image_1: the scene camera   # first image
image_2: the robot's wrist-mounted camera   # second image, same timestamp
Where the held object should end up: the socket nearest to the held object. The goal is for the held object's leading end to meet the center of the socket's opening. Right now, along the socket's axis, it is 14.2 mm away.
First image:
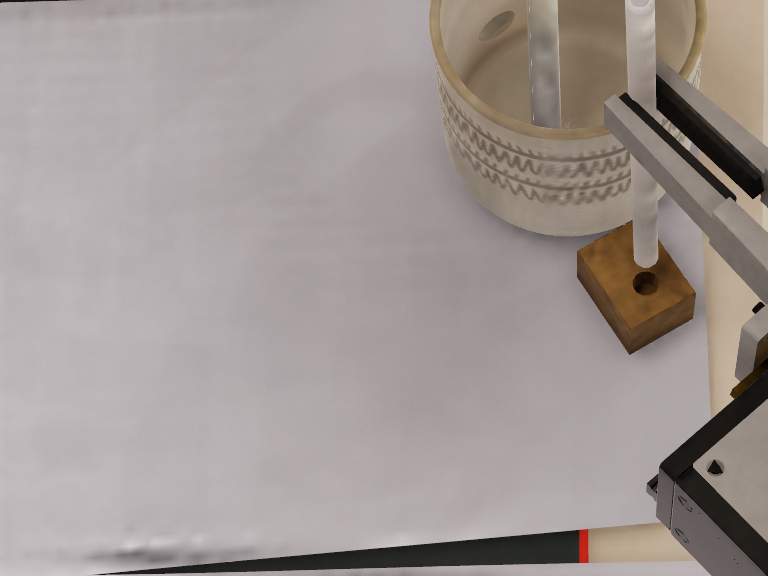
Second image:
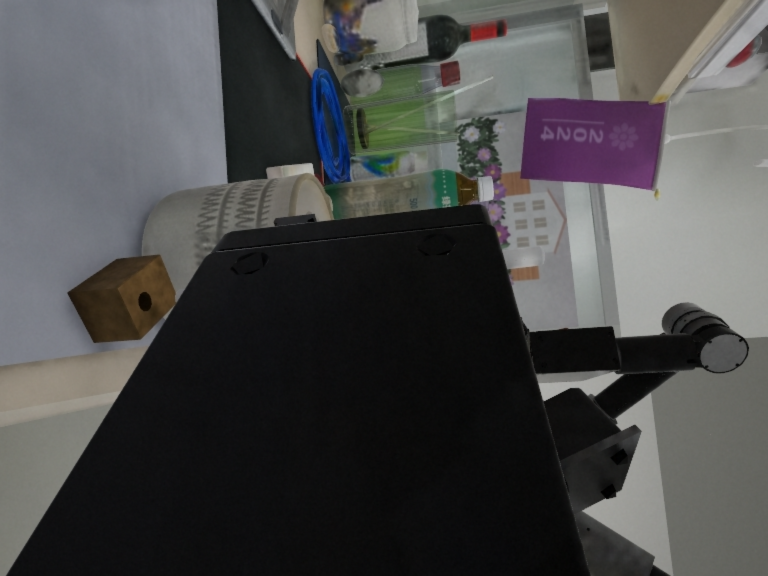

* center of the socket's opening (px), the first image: (645, 283)
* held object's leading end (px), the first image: (646, 258)
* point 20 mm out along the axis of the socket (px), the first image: (647, 259)
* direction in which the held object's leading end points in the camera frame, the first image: [0.11, 0.43, 0.90]
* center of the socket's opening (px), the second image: (145, 301)
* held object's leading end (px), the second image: (178, 298)
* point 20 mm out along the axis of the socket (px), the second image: (187, 298)
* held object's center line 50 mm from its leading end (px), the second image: (289, 285)
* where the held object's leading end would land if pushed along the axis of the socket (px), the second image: (149, 301)
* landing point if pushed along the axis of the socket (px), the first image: (644, 275)
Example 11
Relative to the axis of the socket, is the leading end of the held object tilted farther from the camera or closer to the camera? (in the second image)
closer
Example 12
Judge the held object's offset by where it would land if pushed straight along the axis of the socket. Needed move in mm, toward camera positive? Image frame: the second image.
2.7 mm
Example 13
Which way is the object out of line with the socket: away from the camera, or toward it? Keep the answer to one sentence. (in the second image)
It is out of line away from the camera.
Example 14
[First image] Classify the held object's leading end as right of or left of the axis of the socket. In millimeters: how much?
left, 0.4 mm
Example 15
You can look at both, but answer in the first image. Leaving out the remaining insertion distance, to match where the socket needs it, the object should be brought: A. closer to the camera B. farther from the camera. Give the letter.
A
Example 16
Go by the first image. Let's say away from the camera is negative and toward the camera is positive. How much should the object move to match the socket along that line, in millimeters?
+2.7 mm
